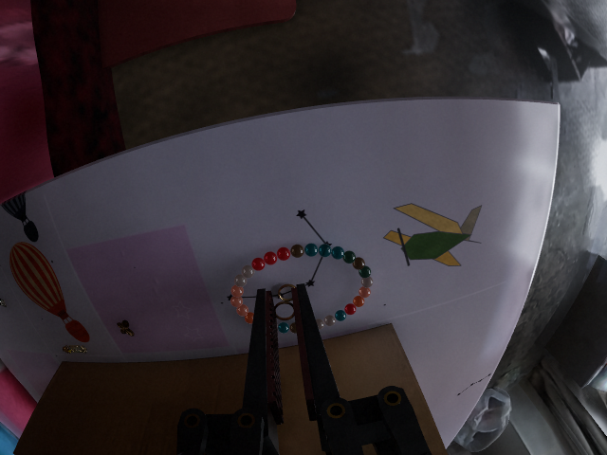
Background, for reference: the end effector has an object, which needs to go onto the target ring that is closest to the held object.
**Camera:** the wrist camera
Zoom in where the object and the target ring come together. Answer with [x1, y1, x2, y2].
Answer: [240, 250, 340, 350]
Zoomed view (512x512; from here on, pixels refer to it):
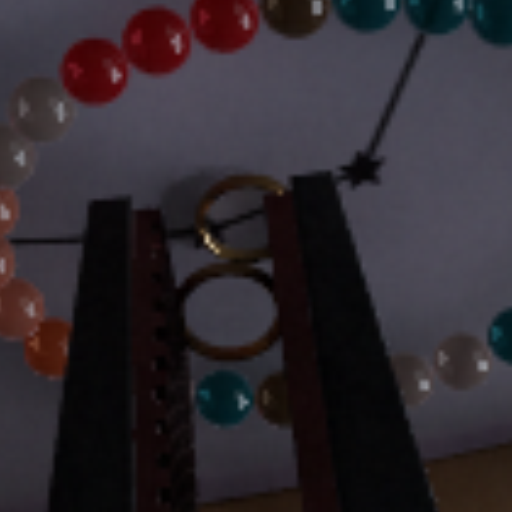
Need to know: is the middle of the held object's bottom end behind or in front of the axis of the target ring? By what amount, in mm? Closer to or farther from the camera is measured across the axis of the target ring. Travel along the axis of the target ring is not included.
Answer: 1 mm in front
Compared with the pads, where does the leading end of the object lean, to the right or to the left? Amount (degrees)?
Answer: Can't tell exactly from this view: probably between 9.0 degrees left and 43.0 degrees right. I'd look again from closer, or from another side.
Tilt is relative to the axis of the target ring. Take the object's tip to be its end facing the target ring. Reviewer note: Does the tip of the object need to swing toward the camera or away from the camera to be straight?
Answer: The tip needs to swing 6.9° toward the camera.
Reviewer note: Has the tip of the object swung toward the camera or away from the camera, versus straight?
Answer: The tip has swung 6.9° away from the camera.
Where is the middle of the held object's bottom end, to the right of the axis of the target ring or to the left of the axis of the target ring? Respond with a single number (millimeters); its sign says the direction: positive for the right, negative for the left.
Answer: -4
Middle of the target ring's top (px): [250, 226]
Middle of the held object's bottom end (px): [226, 308]
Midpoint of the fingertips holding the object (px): [225, 285]
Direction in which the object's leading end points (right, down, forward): [-0.09, -0.27, 0.96]
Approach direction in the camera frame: [-0.11, -0.38, 0.92]
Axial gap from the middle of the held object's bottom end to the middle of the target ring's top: 16 mm
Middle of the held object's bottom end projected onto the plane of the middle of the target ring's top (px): [218, 224]
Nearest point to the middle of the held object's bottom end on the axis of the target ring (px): [261, 310]
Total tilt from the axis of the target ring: 7.0 degrees
